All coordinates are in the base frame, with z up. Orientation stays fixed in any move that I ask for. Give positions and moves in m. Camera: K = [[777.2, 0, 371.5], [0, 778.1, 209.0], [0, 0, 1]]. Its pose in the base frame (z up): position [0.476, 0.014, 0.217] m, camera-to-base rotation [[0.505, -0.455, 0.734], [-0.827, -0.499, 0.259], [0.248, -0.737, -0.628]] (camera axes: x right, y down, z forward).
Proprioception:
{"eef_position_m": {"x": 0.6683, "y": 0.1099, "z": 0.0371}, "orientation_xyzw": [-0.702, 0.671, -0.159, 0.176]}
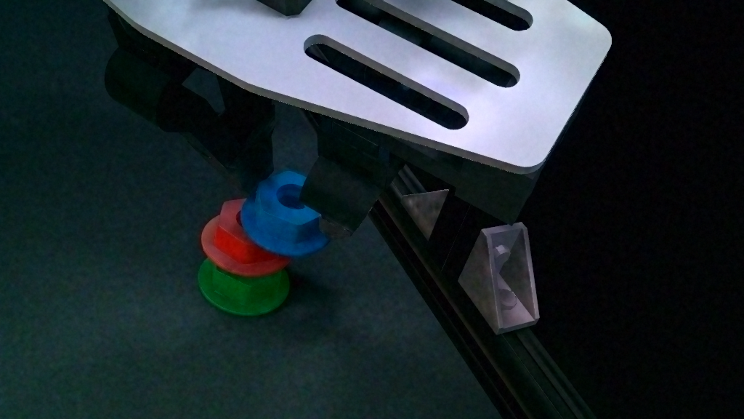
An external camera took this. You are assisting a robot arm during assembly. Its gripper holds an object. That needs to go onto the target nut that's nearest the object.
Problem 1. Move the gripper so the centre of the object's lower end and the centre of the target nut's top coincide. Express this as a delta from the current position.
{"x": -0.0045, "y": 0.0117, "z": -0.0041}
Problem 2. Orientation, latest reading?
[-0.702, 0.671, -0.159, 0.176]
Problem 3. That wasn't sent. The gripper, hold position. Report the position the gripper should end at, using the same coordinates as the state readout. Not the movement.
{"x": 0.6683, "y": 0.1099, "z": 0.0371}
